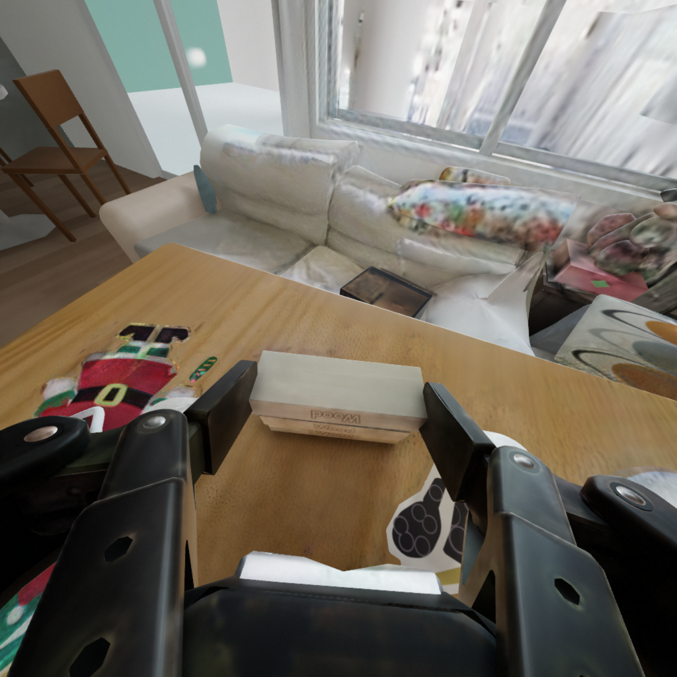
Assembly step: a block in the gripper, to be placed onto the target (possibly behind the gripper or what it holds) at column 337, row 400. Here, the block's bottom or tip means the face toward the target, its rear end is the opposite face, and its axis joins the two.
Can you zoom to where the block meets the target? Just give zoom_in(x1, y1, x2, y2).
zoom_in(110, 210, 420, 520)
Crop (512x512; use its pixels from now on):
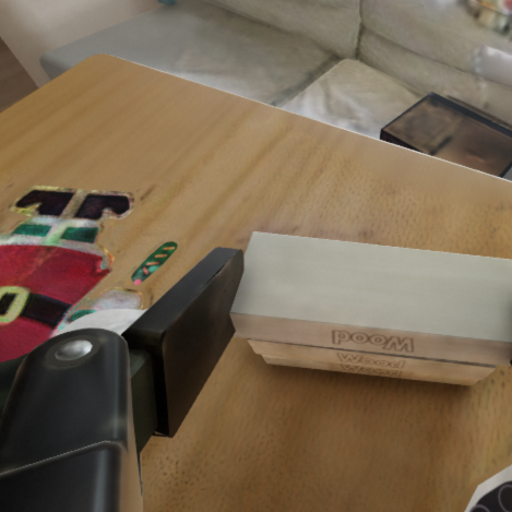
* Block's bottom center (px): (376, 309)
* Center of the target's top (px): (375, 314)
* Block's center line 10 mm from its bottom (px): (378, 291)
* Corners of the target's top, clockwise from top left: (267, 266), (491, 292), (498, 369), (244, 340)
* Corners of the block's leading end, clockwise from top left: (260, 259), (497, 285), (510, 366), (233, 337)
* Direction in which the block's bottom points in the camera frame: [-0.08, 0.66, 0.75]
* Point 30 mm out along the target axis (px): (383, 269)
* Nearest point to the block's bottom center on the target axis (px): (377, 302)
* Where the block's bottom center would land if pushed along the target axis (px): (373, 321)

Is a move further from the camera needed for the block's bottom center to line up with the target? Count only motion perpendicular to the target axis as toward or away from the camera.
Yes

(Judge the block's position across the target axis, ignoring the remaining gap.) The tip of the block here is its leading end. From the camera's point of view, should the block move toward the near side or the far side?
Toward the far side.

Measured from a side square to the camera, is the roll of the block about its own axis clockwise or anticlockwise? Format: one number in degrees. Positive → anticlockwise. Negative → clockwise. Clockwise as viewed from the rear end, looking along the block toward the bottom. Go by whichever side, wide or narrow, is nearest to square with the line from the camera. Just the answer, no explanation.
4

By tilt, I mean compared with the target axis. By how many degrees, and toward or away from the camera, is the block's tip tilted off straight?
5 degrees, toward the camera.

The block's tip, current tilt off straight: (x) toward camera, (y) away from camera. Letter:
x
